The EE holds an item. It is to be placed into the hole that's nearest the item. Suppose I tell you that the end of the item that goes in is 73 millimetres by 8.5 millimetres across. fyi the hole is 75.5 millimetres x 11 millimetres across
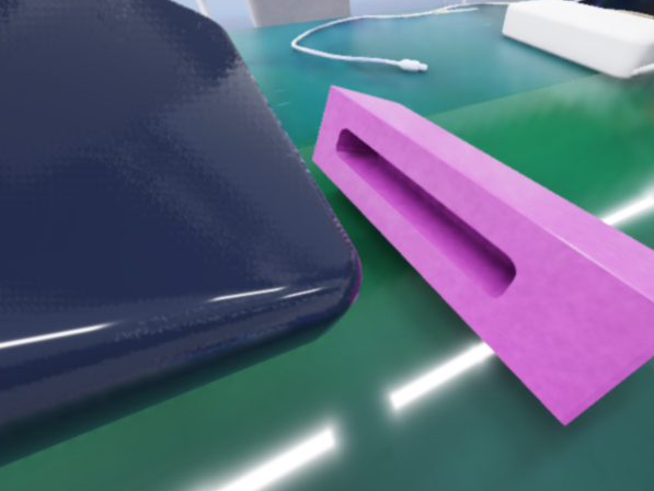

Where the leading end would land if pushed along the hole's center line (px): [417, 147]
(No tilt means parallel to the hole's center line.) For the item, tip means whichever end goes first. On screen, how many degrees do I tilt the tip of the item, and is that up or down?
5°, up
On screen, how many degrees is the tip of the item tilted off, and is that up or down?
5°, down
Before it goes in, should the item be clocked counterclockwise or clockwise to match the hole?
counterclockwise
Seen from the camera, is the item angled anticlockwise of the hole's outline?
No
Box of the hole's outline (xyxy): [336, 130, 515, 292]
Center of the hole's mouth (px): [401, 193]
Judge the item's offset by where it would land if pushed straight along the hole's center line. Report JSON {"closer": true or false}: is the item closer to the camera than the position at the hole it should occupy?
{"closer": true}
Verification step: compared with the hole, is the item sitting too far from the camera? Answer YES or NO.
NO
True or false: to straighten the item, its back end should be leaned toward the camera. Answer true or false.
false
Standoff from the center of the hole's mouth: 39.6 mm
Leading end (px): [270, 129]
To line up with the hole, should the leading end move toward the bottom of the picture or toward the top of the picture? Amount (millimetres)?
13.0 mm down
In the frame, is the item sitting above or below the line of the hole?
Above
